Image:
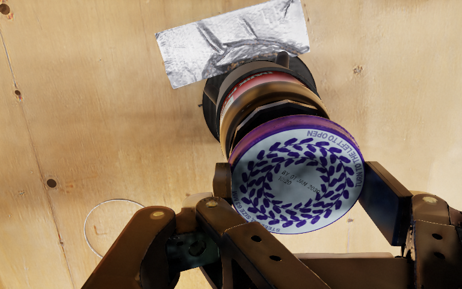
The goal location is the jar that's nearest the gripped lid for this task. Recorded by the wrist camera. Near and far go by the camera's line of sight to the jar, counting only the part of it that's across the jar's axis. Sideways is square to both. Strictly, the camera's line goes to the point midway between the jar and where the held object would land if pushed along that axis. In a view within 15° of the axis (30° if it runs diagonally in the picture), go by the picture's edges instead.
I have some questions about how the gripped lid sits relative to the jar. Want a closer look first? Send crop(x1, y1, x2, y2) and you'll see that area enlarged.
crop(180, 29, 440, 289)
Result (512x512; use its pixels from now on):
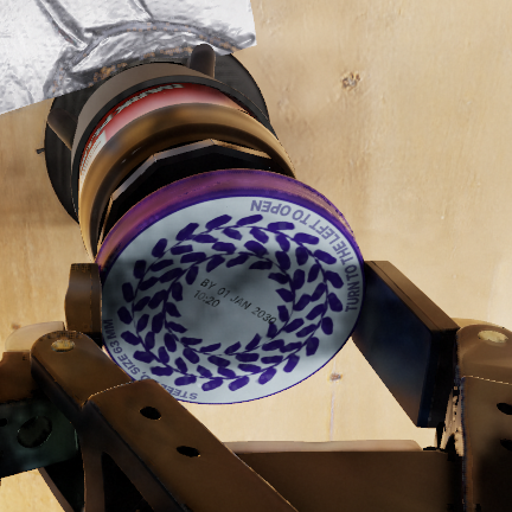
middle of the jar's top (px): (209, 254)
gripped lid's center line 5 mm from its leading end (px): (226, 299)
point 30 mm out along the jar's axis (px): (231, 302)
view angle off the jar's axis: 24°
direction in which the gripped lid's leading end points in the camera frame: [-0.02, -0.53, 0.85]
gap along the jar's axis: 16.4 mm
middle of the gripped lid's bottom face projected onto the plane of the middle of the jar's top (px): (212, 261)
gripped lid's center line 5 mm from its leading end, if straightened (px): (227, 295)

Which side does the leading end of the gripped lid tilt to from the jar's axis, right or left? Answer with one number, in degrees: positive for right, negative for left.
5

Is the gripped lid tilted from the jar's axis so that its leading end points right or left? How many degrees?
5° right

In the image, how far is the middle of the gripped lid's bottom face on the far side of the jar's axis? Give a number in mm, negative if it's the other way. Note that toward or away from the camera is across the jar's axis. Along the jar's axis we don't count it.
2.4

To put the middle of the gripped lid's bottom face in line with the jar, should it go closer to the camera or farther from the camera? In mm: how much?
2.4 mm closer

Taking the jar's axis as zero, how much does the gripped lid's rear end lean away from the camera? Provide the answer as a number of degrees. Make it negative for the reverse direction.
12
